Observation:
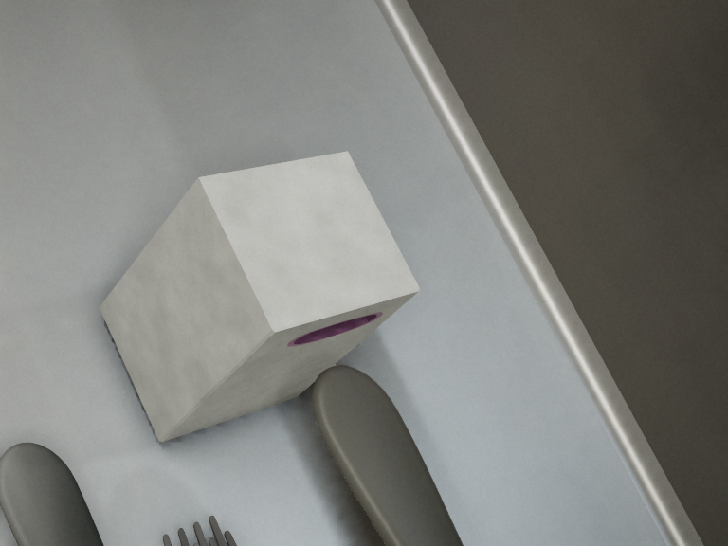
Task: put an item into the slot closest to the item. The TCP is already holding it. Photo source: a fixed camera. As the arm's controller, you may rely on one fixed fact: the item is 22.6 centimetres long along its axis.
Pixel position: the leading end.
(329, 367)
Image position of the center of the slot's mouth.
(335, 329)
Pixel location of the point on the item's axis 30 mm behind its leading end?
(398, 499)
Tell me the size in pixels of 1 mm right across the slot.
4.8
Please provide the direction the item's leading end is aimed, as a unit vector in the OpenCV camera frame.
[-0.46, -0.86, 0.24]
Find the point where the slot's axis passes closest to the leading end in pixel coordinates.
(349, 357)
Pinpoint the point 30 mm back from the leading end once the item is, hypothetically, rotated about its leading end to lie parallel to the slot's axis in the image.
(395, 500)
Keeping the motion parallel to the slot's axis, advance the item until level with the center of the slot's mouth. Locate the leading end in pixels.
(315, 338)
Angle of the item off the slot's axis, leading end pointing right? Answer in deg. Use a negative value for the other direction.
-1
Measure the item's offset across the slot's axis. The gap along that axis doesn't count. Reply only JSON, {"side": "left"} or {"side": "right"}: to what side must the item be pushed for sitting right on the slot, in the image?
{"side": "right"}
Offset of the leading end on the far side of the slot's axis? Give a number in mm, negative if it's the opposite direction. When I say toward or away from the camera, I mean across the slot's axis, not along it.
-0.6
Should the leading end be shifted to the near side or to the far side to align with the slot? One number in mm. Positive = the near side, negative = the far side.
-0.6
